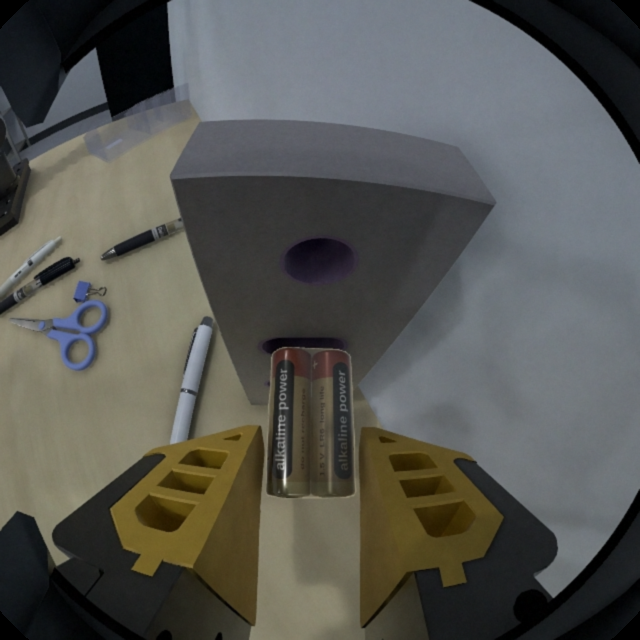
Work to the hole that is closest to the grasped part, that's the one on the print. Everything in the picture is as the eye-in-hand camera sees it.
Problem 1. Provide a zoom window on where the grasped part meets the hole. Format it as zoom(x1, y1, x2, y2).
zoom(200, 270, 450, 520)
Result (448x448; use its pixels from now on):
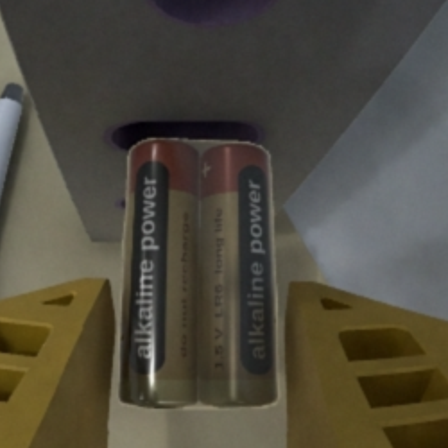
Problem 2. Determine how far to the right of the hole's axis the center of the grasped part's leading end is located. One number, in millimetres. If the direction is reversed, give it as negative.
3.1
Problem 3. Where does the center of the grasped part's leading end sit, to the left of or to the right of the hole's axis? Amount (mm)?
Right, 3.1 mm
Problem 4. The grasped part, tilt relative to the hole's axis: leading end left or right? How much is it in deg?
Right, 3°
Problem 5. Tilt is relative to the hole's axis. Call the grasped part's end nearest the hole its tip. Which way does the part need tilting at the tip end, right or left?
Left
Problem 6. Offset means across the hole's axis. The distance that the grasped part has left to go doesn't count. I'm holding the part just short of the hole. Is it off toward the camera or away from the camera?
It's off toward the camera.
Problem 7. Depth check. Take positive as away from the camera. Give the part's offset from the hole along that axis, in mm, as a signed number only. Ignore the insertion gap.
-3.5
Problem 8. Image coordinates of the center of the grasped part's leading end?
x=201, y=148
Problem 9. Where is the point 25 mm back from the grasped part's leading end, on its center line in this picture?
x=200, y=271
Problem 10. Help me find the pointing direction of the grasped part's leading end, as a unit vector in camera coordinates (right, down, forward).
[0.00, -0.87, 0.49]
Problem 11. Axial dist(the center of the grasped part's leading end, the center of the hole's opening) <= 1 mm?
No
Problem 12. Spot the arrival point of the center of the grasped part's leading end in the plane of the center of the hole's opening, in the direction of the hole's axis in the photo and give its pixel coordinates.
x=200, y=130
